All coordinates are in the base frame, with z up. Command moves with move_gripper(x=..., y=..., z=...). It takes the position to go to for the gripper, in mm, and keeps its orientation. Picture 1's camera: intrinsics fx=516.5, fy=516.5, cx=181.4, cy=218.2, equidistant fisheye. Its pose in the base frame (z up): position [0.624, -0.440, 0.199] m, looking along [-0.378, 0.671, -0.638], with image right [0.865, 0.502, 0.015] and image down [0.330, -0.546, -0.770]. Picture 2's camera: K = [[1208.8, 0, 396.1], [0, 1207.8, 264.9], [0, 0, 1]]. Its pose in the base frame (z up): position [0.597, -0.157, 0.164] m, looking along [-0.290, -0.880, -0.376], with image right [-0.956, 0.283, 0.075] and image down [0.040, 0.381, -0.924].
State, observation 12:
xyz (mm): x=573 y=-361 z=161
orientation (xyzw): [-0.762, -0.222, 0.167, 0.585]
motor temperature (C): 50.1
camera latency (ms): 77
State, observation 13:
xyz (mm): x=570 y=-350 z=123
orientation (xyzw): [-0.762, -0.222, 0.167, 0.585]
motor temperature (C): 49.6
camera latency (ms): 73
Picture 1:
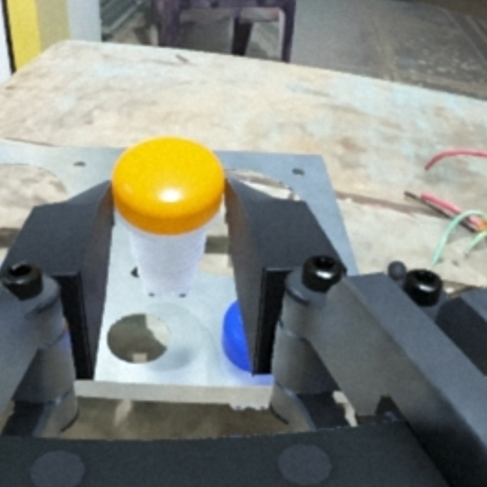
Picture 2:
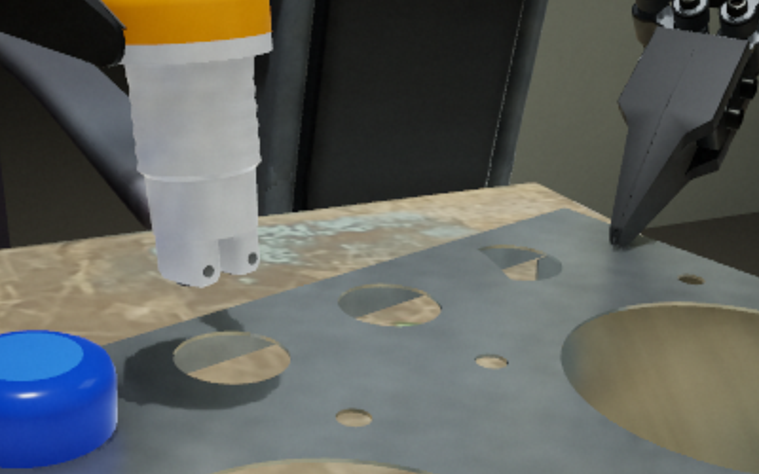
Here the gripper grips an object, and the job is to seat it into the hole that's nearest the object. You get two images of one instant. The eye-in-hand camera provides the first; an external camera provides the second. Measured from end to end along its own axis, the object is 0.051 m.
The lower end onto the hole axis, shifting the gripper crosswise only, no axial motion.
move_gripper(x=564, y=-360, z=123)
